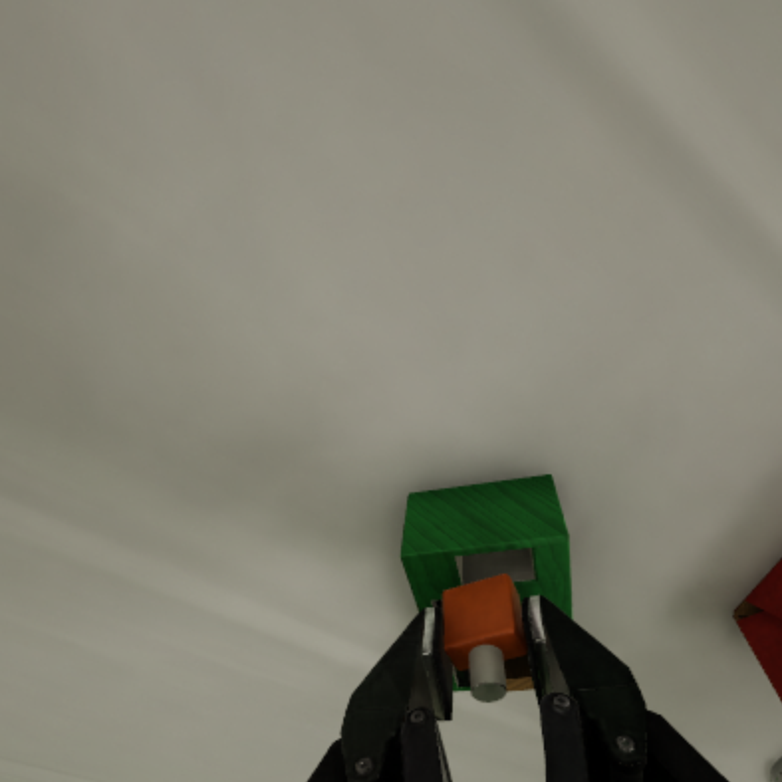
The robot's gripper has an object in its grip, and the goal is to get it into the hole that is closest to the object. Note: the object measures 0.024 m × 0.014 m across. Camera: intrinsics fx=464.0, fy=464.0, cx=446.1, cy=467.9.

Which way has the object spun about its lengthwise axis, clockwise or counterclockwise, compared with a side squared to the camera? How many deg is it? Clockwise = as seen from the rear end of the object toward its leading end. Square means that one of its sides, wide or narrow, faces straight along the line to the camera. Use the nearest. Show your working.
Across its leading end, its midline runs from [448, 600] to [512, 582]
Square to the camera, that would run from [446, 593] to [514, 588]
So it's rolled about 17° counterclockwise
=> counterclockwise, 17°

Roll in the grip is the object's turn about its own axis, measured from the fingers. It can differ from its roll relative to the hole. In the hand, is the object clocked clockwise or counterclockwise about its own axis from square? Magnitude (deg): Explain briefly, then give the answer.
Across its leading end, its midline runs from [448, 600] to [512, 582]
Square in the fingers, that would run from [446, 594] to [514, 587]
So it's rolled about 13° counterclockwise
=> counterclockwise, 13°

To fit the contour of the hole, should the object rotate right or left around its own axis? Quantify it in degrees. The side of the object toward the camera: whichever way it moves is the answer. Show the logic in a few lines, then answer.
Across its leading end, its midline runs from [448, 600] to [512, 582]
Matched to the hole, that would run from [446, 595] to [513, 586]
So it's rolled about 12° left
=> right, 12°

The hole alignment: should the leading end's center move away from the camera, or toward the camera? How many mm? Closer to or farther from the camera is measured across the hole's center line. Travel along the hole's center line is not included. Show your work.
Leading end at [480, 591], hole at [495, 569]
Gap along the axis ≈ 5.7 mm
Pushed straight in, it lands at [479, 578]
Its miss has a component of 7.3 px away from the camera
Scale that way ≈ 1.96 px/mm
Offset = 7.3 / 1.96 = 3.7 mm
=> toward, 3.7 mm

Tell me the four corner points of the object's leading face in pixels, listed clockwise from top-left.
[441, 588], [506, 569], [518, 594], [455, 611]

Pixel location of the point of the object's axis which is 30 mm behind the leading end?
[487, 672]

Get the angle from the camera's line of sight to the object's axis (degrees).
49°

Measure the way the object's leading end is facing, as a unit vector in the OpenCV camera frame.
[-0.01, -0.56, 0.83]

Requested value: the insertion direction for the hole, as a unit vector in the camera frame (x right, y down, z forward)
[0.02, -0.58, 0.81]

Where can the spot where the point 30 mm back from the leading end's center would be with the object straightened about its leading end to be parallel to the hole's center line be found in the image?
[484, 674]
